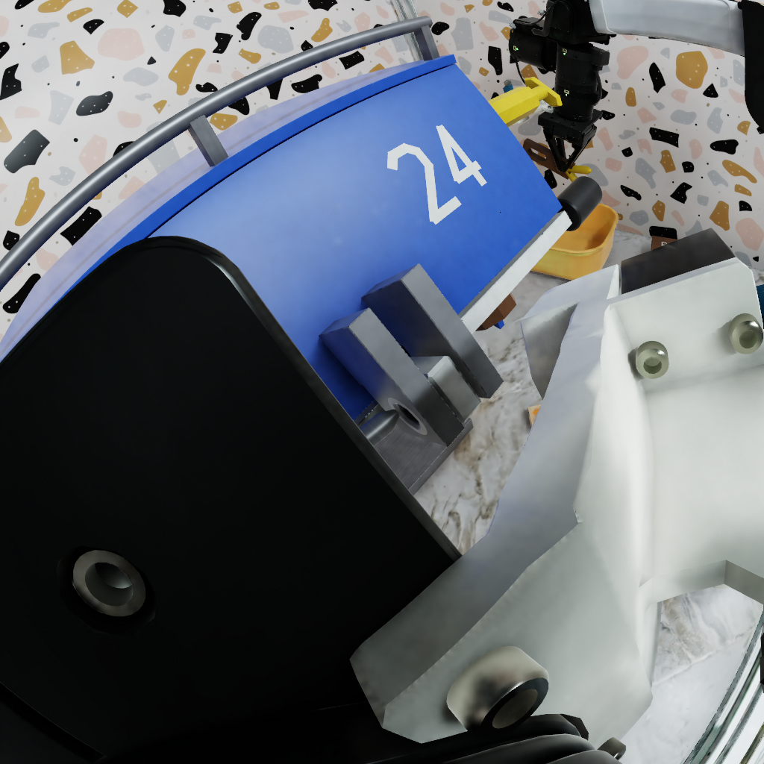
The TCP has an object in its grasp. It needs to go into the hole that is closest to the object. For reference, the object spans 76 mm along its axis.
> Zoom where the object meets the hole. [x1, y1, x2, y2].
[330, 380, 430, 480]
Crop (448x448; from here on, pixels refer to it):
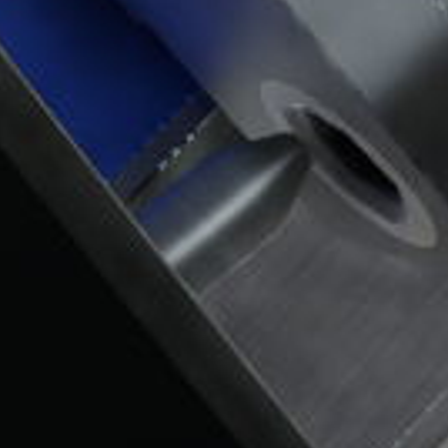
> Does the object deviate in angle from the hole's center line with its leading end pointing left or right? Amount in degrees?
right, 7°
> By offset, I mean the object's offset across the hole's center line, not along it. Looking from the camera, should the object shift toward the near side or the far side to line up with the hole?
Far side
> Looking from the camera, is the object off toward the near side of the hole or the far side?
Near side
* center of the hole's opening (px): (347, 164)
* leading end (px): (302, 145)
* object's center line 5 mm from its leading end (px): (244, 192)
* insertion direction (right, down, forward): [0.68, -0.68, 0.26]
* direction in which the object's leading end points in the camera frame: [0.77, -0.62, 0.17]
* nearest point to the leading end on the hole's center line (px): (330, 181)
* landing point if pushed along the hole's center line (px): (319, 127)
